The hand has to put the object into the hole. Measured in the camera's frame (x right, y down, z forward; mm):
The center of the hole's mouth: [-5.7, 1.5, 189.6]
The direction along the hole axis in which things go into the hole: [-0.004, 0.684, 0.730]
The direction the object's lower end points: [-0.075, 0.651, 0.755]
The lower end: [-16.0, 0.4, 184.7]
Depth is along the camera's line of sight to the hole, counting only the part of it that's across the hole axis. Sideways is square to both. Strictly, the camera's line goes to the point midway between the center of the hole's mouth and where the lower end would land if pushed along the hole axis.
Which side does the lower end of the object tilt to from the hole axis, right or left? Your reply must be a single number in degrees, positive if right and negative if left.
-4
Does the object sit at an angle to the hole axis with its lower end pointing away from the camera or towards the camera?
Away
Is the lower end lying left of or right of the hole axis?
Left
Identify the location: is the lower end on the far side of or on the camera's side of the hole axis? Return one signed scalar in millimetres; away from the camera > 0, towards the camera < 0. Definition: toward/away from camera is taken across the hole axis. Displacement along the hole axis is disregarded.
-1.7
